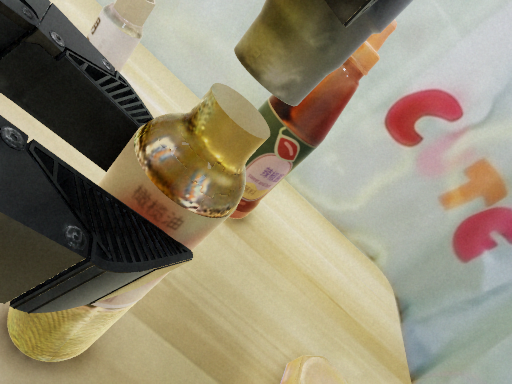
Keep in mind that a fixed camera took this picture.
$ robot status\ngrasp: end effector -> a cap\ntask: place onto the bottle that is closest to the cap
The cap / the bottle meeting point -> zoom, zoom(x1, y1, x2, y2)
zoom(160, 0, 350, 190)
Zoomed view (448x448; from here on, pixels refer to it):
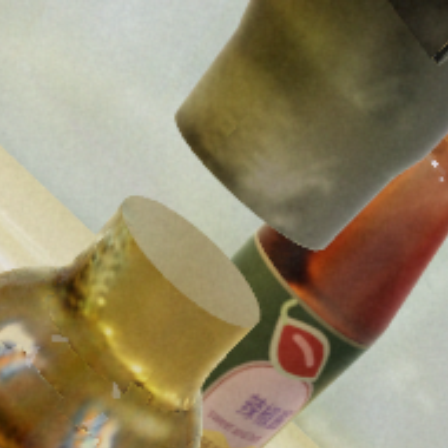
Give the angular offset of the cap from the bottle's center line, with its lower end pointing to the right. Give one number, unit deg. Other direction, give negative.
+1
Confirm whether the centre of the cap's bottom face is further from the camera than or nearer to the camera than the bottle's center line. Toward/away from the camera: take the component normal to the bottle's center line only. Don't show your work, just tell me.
Further
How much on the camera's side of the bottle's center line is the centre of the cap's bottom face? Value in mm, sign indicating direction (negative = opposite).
-3.1
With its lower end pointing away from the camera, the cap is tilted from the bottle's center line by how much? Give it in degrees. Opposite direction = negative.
-1
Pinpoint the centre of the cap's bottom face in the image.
(251, 182)
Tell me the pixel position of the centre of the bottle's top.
(194, 260)
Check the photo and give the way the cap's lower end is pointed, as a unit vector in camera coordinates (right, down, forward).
[-0.64, 0.63, 0.44]
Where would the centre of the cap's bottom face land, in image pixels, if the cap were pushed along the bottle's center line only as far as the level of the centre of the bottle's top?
(192, 249)
